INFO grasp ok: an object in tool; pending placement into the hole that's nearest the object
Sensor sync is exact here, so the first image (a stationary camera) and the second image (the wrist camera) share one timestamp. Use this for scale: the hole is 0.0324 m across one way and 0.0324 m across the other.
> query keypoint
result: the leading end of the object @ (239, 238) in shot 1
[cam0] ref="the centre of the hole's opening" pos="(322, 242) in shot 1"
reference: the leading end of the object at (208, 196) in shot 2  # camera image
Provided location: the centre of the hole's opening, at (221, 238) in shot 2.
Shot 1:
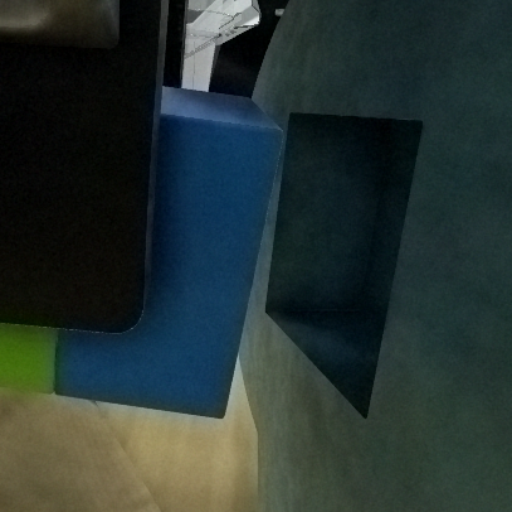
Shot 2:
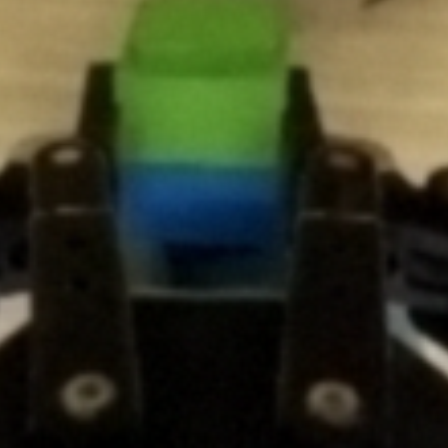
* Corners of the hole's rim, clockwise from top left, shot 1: (289, 112), (423, 120), (366, 420), (264, 311)
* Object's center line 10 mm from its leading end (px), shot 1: (161, 227)
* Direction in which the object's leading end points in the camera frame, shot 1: [0.99, 0.14, -0.01]
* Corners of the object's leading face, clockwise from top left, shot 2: (146, 152), (283, 158), (280, 248), (123, 240)
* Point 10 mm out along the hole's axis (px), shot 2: (212, 201)
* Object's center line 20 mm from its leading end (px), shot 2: (207, 118)
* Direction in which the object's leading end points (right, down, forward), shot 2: [0.01, 0.87, 0.49]
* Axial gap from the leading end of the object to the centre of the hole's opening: 1.16 cm
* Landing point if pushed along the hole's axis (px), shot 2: (219, 240)
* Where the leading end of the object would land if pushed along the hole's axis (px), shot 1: (324, 240)

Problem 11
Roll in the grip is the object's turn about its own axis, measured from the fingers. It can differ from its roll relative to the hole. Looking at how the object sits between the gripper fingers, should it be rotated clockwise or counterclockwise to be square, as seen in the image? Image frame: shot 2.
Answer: Counterclockwise

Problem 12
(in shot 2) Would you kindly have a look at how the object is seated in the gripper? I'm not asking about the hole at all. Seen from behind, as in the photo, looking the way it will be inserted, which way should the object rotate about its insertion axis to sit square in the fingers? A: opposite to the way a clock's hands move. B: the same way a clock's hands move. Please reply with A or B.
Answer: A

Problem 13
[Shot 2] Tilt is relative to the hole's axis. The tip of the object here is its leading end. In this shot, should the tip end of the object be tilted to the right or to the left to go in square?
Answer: It should be tilted to the right.

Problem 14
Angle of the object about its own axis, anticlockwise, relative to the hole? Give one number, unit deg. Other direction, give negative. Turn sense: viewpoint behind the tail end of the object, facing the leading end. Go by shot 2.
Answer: -7

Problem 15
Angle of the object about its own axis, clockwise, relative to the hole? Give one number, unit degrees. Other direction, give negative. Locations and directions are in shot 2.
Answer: 7

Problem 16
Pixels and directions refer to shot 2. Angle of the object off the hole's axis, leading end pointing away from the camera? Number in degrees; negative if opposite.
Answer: 5
